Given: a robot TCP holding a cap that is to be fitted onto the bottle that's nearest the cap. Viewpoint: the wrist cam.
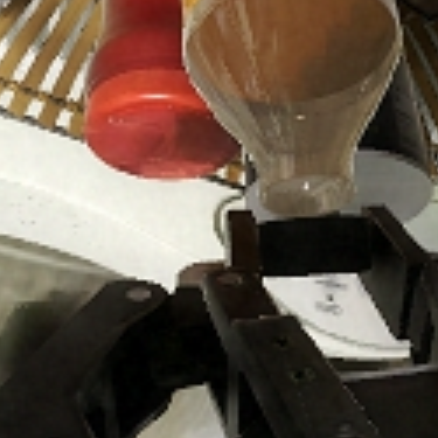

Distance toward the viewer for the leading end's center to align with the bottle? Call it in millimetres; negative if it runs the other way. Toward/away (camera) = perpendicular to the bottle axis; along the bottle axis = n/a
-3.0

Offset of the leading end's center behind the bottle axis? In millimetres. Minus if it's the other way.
-3.0

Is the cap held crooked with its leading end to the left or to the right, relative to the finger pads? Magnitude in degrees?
Left, 1 degree

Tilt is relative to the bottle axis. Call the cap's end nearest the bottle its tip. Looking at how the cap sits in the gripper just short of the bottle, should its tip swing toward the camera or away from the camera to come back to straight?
Its tip should swing 19° away from the camera.

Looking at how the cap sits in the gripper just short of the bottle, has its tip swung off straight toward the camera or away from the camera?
Its tip has swung 19° toward the camera.

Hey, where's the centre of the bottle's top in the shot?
(307, 197)

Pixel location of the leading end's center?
(311, 221)

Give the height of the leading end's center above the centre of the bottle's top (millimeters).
8.4 mm

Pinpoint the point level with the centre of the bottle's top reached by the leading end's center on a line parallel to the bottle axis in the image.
(310, 192)

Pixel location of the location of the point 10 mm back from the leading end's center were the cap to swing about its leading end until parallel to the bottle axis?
(314, 257)

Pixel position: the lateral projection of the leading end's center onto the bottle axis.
(309, 226)
